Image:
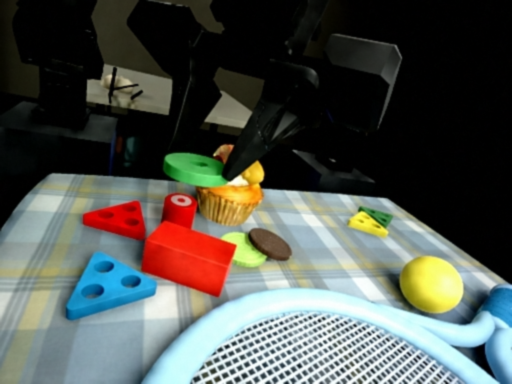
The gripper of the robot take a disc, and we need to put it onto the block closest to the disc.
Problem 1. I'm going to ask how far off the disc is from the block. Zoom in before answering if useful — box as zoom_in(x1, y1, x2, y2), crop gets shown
zoom_in(90, 110, 290, 310)
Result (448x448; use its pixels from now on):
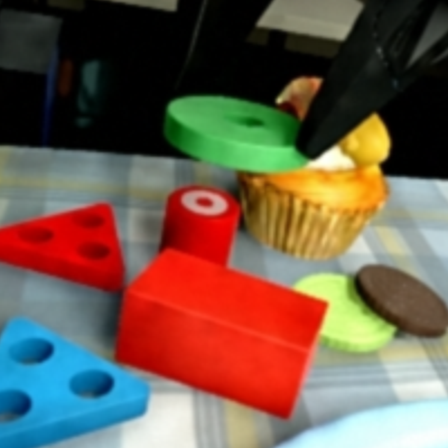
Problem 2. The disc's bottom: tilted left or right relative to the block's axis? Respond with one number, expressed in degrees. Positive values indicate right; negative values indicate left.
+1
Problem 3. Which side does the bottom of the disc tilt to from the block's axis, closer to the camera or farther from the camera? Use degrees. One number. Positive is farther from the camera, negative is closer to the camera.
-4
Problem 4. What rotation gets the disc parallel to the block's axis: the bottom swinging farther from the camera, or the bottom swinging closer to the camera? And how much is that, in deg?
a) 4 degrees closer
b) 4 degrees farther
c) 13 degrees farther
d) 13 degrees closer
b
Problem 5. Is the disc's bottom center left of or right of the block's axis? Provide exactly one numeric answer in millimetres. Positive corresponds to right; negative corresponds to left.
-8
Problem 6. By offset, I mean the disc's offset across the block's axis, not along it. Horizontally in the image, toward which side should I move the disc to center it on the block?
The right.
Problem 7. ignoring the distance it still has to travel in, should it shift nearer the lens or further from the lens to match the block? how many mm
nearer the lens, 8 mm
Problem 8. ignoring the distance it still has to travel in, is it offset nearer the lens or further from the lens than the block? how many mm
further from the lens, 8 mm
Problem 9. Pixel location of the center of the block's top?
(233, 294)
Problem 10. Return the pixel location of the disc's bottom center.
(239, 144)
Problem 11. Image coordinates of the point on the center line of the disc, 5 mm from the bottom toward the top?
(242, 128)
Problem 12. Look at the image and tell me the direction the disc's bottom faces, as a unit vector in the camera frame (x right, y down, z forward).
[-0.25, 0.91, 0.33]
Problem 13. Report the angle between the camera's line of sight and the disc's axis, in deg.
71 degrees
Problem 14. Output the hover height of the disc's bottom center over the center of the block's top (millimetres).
48 mm
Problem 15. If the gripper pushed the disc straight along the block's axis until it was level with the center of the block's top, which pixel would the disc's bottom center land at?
(211, 275)
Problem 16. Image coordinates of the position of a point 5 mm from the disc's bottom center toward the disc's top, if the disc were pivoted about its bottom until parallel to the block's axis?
(242, 129)
